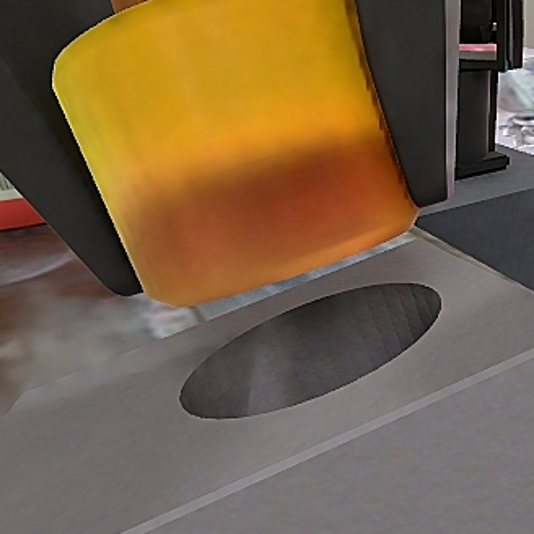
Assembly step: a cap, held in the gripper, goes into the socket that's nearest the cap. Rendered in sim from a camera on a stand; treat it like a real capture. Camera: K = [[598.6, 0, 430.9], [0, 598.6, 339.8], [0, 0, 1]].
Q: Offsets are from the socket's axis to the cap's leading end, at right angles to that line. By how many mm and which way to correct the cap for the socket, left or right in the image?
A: 1.8 mm left
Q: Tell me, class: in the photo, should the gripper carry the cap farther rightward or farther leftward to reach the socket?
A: It should carry it farther leftward.
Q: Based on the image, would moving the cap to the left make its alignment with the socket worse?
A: No
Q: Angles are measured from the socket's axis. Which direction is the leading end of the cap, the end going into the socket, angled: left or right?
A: left
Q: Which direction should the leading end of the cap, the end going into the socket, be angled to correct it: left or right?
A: right
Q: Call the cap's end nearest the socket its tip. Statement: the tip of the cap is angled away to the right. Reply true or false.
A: false
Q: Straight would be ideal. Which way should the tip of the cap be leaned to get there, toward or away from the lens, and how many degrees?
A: Away from the lens, 7°
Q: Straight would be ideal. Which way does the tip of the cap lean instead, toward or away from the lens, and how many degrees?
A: Toward the lens, 7°
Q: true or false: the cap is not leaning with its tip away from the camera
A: true
